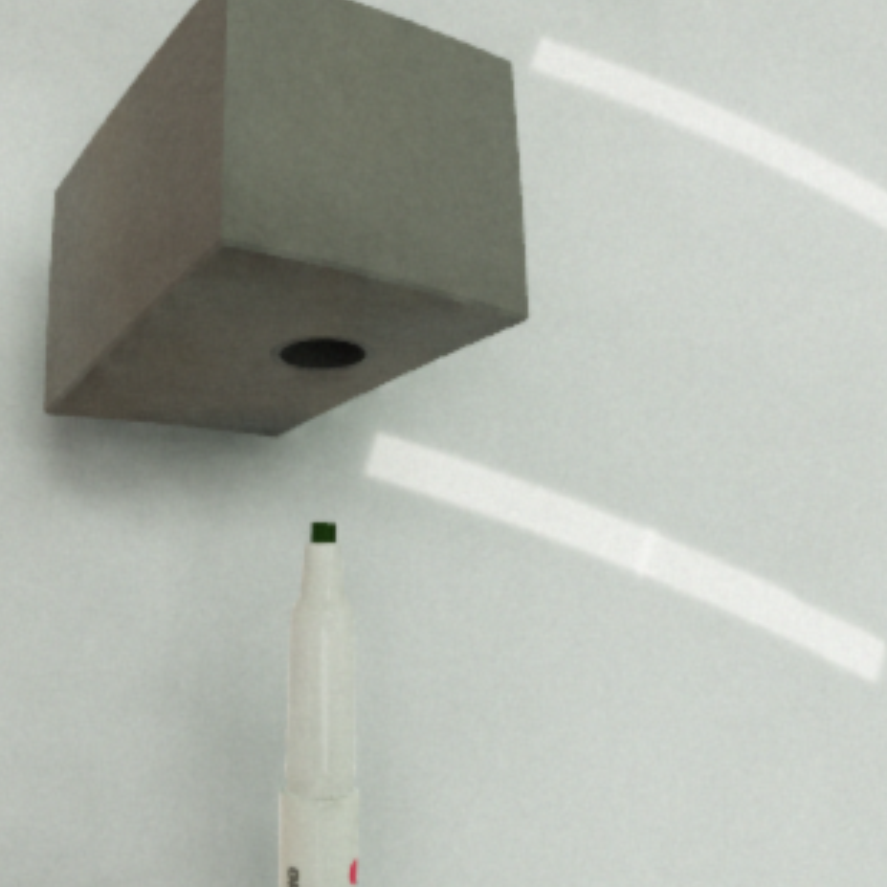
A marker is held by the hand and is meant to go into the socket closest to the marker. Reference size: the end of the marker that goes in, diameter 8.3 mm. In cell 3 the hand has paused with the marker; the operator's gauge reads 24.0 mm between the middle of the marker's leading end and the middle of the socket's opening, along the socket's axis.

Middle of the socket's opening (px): (322, 354)
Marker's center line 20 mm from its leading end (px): (321, 688)
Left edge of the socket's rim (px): (279, 355)
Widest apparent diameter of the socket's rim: 86 px
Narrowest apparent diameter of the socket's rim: 29 px
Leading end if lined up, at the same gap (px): (323, 533)
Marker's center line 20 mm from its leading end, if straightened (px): (324, 689)
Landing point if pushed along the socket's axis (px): (322, 336)
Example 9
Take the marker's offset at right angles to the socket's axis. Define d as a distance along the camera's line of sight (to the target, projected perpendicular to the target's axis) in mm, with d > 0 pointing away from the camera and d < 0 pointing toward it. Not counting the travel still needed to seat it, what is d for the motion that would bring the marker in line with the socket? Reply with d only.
6
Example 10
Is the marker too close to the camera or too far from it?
Too close
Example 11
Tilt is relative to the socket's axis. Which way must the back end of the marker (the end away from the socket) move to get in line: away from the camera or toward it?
Toward it
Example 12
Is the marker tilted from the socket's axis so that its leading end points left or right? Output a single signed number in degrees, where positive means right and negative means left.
1
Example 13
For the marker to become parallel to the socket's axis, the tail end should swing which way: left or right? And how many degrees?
1° right
